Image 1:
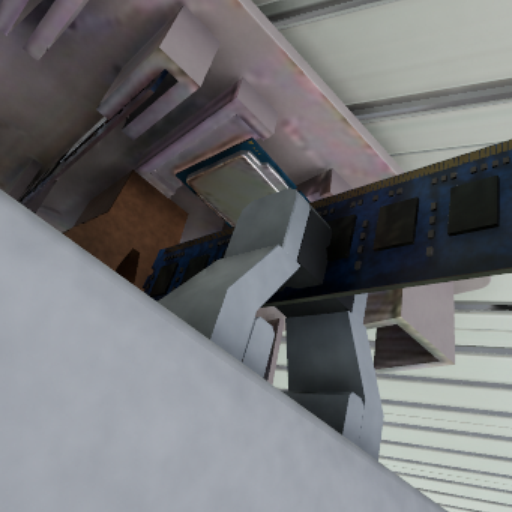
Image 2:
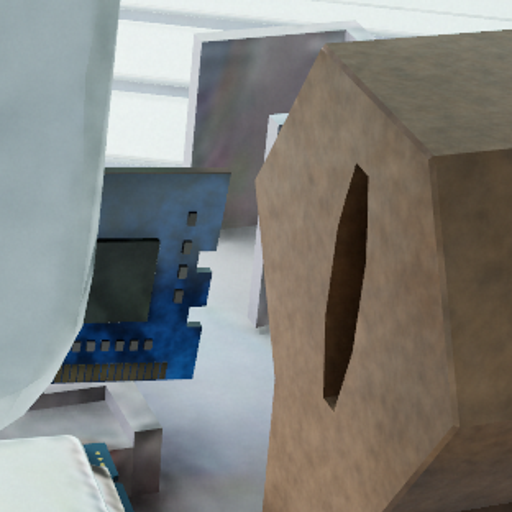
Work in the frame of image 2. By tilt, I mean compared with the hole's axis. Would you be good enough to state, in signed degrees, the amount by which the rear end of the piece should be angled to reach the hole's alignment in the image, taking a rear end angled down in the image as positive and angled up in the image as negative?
+5.5°
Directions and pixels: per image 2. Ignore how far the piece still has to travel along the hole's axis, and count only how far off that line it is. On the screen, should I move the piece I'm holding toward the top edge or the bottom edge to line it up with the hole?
bottom
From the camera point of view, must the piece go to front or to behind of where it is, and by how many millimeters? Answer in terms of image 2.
To behind, 2.6 mm
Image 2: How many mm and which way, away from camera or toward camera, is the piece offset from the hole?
2.6 mm toward the camera.
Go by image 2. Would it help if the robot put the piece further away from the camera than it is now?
Yes
